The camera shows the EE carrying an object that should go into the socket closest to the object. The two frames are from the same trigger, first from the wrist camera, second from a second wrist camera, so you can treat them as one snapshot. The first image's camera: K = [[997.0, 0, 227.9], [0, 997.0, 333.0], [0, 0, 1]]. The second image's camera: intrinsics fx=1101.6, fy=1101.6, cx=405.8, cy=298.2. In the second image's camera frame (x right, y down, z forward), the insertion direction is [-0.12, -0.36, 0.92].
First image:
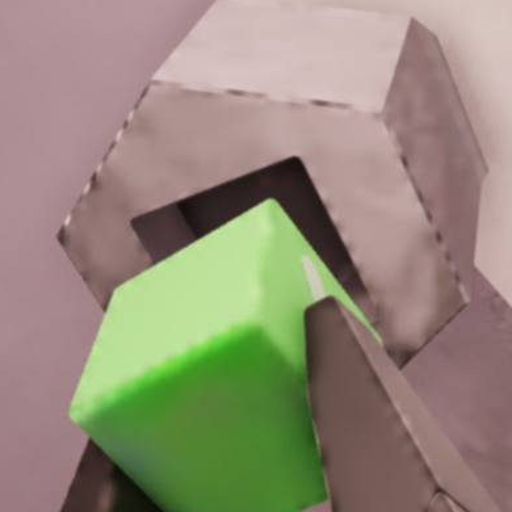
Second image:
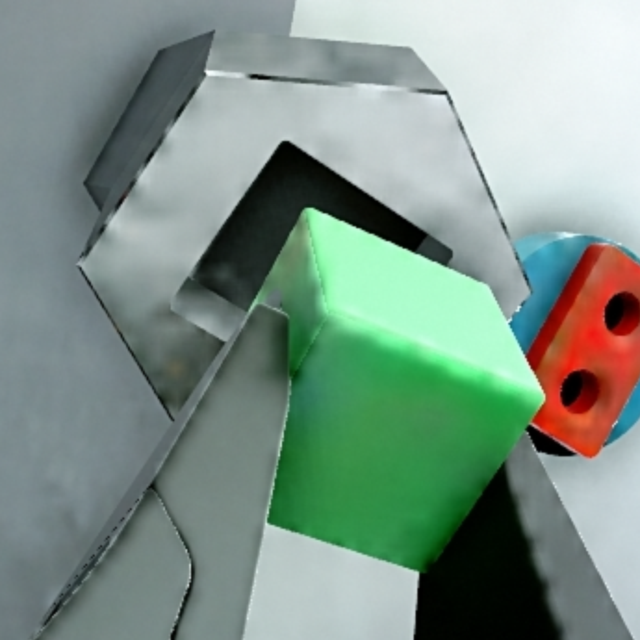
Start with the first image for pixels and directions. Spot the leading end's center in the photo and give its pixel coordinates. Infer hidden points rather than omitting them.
(248, 314)
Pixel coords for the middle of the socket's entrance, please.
(254, 270)
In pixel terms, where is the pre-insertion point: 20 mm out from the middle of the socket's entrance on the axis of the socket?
(222, 344)
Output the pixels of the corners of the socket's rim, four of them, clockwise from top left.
(127, 220), (298, 153), (382, 320), (216, 368)
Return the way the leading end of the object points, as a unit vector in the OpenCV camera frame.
[0.12, -0.58, 0.80]
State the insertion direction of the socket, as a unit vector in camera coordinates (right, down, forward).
[0.24, -0.57, 0.79]
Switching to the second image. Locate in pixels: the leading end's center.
(351, 331)
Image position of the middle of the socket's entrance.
(312, 279)
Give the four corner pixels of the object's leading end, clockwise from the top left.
(305, 202), (491, 284), (391, 443), (210, 378)
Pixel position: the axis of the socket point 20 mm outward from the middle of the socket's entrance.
(319, 334)
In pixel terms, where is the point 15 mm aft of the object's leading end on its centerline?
(367, 393)
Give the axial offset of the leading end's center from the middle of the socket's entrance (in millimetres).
16.6 mm
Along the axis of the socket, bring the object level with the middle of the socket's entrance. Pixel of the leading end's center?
(342, 286)
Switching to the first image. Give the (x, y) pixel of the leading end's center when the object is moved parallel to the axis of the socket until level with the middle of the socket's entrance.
(273, 254)
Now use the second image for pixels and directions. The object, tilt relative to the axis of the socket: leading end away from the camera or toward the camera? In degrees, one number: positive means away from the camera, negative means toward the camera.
-7.0
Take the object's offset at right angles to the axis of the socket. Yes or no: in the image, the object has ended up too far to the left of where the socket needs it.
No
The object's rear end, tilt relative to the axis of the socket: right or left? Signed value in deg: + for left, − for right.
-1.8
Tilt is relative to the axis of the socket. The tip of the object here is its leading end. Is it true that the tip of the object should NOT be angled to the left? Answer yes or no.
yes
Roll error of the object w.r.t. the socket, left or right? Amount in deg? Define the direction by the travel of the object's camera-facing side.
Left, 7.8°
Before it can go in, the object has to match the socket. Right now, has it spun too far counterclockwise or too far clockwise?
counterclockwise
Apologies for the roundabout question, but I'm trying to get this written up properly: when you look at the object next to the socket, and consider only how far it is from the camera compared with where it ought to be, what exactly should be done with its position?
Move it closer to the camera
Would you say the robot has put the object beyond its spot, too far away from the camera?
Yes
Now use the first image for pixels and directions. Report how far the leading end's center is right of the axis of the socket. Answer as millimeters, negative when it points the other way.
1.7
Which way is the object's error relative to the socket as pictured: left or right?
Right
